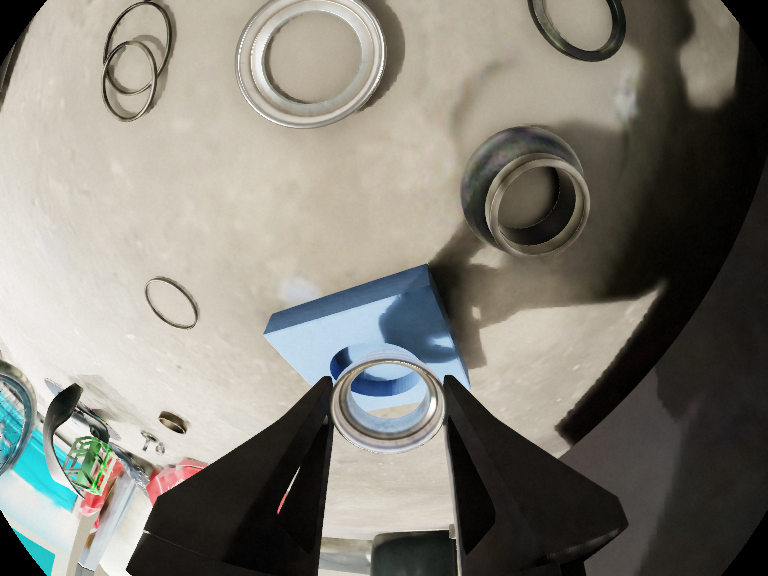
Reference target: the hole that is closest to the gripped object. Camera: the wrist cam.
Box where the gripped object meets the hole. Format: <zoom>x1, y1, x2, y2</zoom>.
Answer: <zoom>280, 250, 520, 490</zoom>
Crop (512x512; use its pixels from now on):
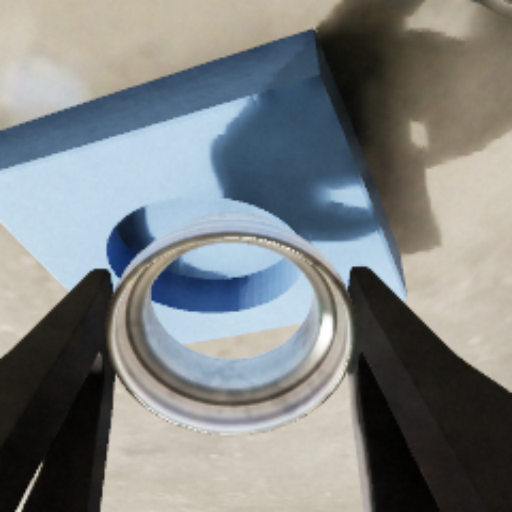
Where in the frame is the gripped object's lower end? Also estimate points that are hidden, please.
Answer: x=231, y=292
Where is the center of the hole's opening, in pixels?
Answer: x=204, y=261
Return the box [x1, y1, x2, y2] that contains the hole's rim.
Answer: [106, 197, 304, 312]
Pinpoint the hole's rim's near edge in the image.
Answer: x=206, y=196
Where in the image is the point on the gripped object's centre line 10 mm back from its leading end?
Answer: x=231, y=321
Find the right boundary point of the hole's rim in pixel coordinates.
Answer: x=304, y=266
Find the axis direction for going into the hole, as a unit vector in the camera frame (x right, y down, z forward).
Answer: [0.04, -0.62, 0.78]
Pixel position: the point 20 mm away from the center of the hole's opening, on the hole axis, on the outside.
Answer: x=199, y=338
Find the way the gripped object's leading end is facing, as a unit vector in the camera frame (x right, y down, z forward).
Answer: [0.02, -0.20, 0.98]
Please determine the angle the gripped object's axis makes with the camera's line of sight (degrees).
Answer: 30.2
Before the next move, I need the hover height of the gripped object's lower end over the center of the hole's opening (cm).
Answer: 1.89
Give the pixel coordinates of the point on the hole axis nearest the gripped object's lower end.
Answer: x=200, y=334
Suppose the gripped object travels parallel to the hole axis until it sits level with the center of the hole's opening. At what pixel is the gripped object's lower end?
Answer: x=234, y=216
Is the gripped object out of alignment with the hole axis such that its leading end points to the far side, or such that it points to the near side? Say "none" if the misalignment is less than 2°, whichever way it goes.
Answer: Far side
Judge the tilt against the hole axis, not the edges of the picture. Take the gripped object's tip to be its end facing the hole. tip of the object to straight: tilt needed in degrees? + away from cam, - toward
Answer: -26.7°
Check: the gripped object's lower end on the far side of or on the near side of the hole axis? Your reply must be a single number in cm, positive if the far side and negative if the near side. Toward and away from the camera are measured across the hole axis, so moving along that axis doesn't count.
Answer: -1.68
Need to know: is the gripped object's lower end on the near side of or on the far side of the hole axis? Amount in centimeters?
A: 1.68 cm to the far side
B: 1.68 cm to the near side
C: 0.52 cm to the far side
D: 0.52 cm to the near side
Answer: B
